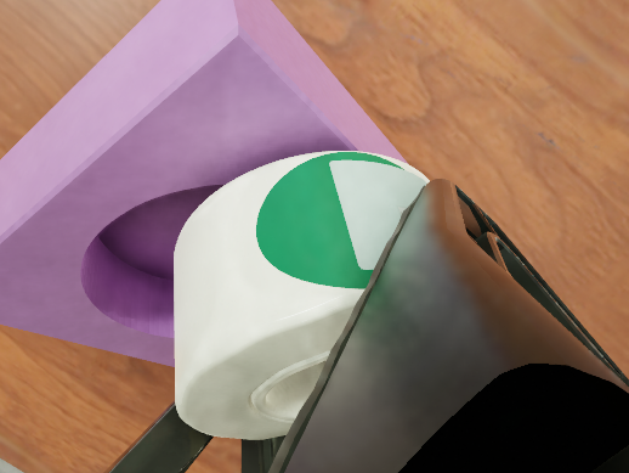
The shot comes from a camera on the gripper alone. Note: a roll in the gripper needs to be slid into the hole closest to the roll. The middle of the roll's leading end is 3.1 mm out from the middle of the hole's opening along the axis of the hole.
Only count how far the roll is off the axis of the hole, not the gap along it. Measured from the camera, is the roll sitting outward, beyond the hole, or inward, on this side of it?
Inward

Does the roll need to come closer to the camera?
No.
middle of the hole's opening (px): (224, 276)
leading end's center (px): (313, 249)
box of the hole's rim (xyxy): [81, 184, 348, 338]
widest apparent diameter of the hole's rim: 268 px
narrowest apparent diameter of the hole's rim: 151 px
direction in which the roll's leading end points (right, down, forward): [-0.21, -0.76, 0.62]
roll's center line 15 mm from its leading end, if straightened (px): (330, 315)
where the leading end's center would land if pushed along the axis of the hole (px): (310, 237)
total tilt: 0°
